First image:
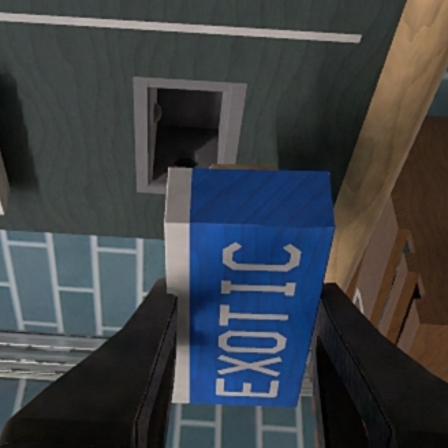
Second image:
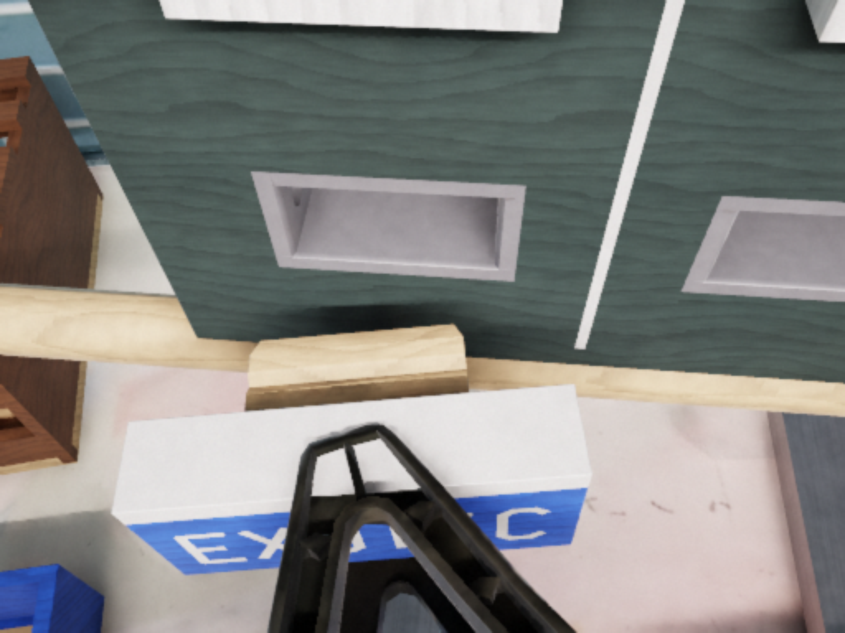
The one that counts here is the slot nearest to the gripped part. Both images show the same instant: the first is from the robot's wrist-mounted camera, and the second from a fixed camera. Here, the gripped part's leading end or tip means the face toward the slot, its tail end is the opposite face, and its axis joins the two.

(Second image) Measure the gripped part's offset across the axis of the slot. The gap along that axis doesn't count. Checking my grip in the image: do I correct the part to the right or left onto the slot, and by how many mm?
Right, 1.7 mm
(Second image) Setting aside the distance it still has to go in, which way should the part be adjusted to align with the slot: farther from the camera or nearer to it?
Nearer
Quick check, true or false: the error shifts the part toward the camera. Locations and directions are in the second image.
False
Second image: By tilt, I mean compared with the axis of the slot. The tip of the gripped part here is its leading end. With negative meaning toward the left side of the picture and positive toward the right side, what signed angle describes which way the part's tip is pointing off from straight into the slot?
-8.9°
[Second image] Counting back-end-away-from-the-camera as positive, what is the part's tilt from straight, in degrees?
-1.6 degrees
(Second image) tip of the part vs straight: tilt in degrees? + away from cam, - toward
+1.6°
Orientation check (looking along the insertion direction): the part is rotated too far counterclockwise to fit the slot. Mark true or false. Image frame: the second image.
True
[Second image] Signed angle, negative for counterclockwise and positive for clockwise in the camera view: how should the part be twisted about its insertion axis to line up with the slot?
2.5°
